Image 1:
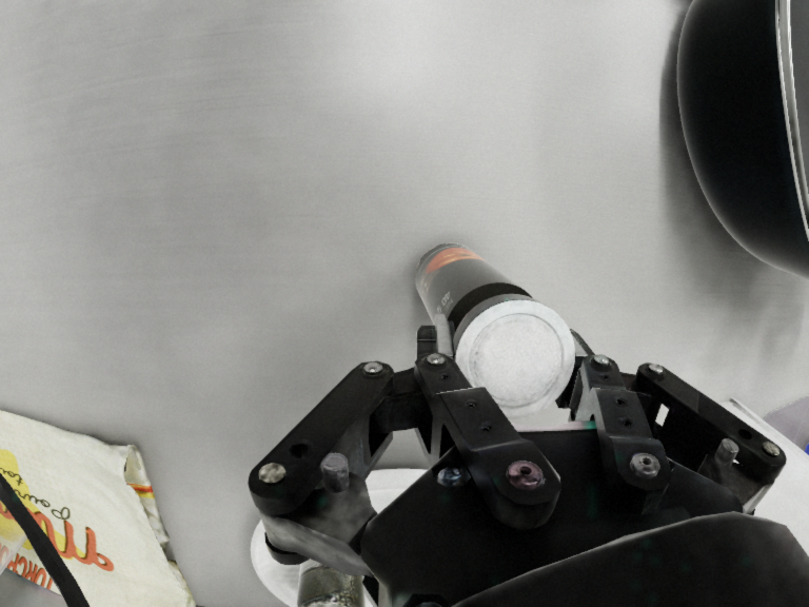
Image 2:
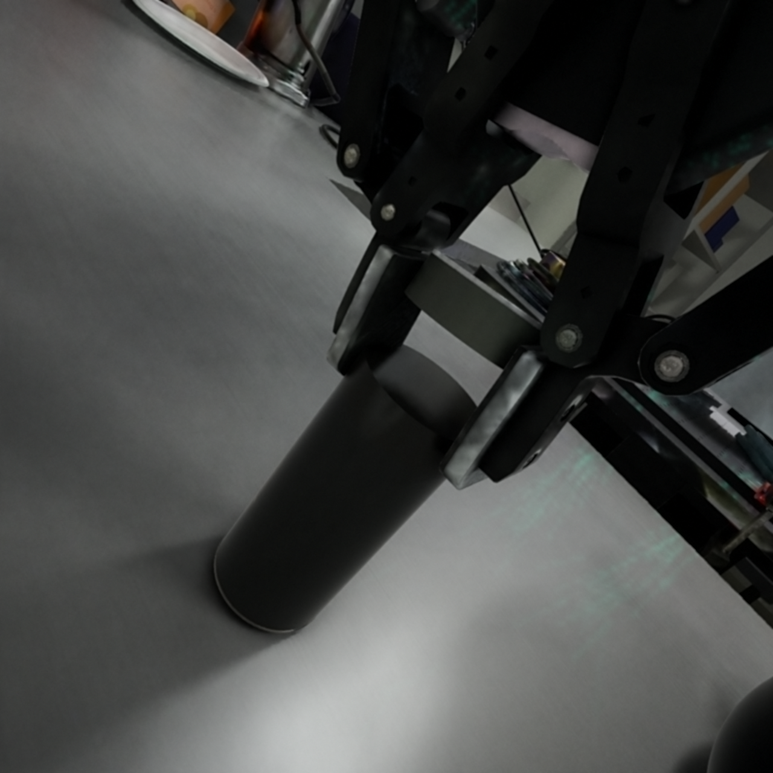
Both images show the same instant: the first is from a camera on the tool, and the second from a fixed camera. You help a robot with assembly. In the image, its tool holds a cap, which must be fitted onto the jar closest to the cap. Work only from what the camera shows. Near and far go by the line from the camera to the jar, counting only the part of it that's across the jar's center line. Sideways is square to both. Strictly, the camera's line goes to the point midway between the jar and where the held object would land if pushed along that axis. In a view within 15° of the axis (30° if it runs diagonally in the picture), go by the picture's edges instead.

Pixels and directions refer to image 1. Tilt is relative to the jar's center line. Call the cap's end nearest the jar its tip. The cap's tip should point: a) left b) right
a

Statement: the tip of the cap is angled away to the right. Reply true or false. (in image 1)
true

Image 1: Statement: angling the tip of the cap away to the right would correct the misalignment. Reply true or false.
false

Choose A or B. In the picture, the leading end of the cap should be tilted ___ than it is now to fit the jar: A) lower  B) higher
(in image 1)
B
